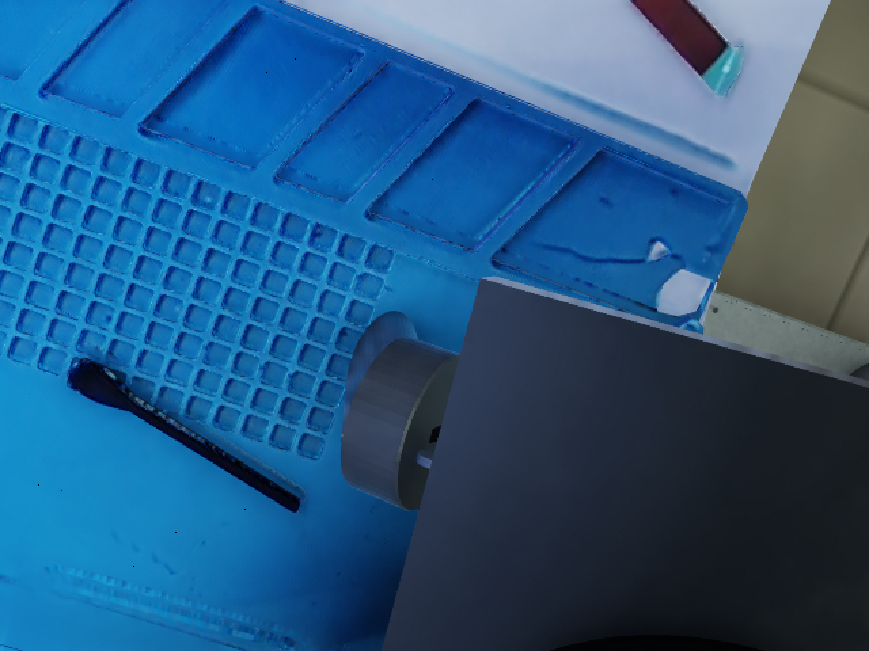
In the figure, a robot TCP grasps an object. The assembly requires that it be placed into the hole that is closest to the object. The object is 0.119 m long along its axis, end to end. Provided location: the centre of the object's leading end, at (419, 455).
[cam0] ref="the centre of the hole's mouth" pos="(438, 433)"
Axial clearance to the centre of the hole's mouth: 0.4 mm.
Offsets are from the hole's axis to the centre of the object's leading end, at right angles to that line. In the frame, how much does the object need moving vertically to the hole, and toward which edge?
6.0 mm, toward the top edge
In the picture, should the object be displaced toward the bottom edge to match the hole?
No
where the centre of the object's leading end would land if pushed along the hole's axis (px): (417, 454)
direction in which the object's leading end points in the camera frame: [-0.89, -0.28, 0.37]
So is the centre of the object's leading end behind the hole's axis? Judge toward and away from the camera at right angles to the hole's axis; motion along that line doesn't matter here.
no
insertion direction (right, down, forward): [-0.88, -0.29, 0.39]
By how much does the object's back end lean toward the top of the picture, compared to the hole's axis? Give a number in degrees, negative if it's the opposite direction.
1
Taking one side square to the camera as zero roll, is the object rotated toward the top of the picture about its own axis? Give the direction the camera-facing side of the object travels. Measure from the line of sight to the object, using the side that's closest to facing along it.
no
